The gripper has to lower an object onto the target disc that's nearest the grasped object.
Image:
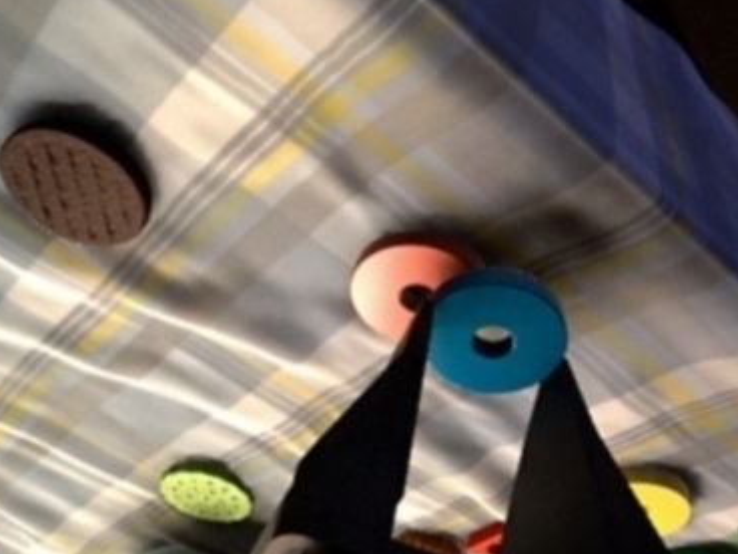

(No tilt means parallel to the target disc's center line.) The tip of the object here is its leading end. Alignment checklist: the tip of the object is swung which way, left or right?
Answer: left

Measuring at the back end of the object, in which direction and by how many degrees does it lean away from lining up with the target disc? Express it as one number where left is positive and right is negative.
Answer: -2°

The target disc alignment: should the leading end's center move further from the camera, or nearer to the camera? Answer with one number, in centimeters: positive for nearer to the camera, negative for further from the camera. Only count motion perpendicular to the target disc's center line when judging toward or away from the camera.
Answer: +0.06

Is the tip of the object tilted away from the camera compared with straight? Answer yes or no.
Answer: yes

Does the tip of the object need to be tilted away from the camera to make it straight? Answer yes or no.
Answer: no
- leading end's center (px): [492, 324]
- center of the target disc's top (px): [418, 299]
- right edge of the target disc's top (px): [489, 308]
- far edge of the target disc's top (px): [415, 346]
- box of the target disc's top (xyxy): [350, 244, 489, 347]
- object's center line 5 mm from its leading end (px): [492, 335]
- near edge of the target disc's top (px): [423, 244]
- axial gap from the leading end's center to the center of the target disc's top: 0.62 cm
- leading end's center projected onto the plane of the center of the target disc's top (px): [493, 310]
